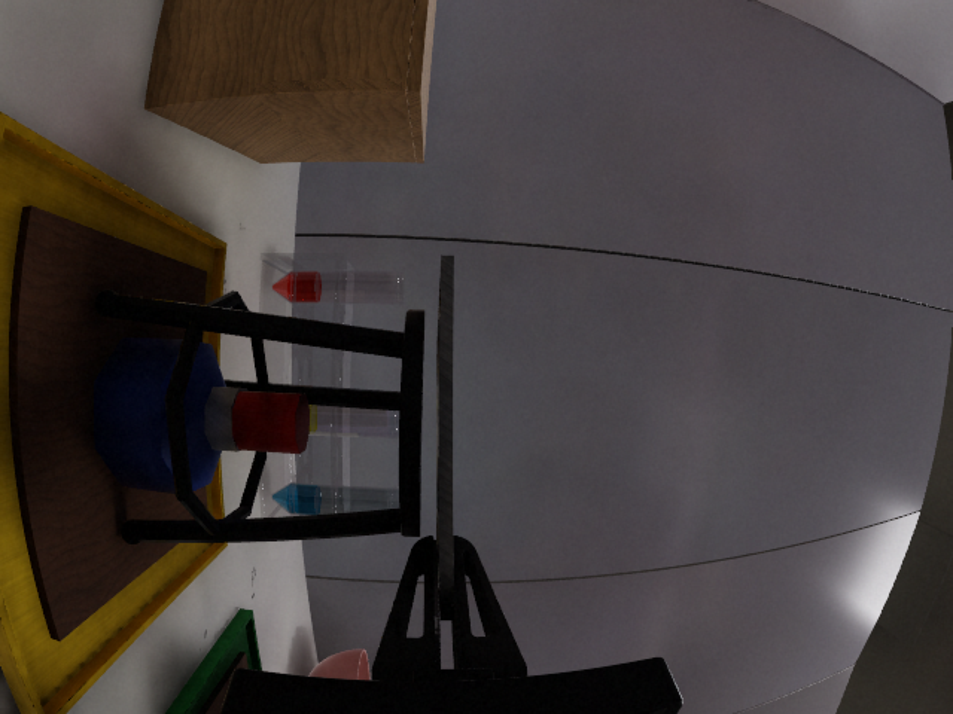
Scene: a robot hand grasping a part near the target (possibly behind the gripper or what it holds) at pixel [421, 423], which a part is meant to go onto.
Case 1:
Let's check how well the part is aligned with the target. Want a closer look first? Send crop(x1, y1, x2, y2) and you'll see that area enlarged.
crop(150, 210, 640, 700)
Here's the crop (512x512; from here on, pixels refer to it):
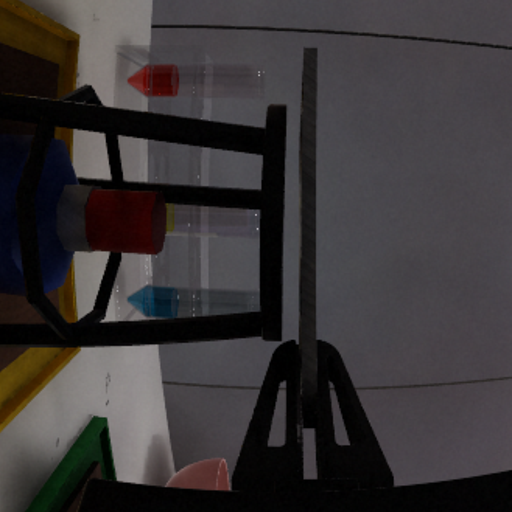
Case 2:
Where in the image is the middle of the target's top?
[283, 223]
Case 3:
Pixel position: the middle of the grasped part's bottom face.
[299, 241]
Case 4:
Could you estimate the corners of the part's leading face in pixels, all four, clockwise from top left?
[303, 47], [302, 428], [299, 355], [299, 135]
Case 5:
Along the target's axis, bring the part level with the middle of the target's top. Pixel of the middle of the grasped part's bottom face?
[283, 241]
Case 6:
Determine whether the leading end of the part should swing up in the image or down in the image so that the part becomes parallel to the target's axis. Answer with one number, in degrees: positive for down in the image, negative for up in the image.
-1
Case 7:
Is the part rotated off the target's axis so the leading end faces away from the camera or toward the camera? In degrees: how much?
away, 1°
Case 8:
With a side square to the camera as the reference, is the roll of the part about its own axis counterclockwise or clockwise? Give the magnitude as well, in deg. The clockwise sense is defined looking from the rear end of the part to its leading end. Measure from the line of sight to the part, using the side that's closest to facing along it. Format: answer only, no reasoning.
clockwise, 2°
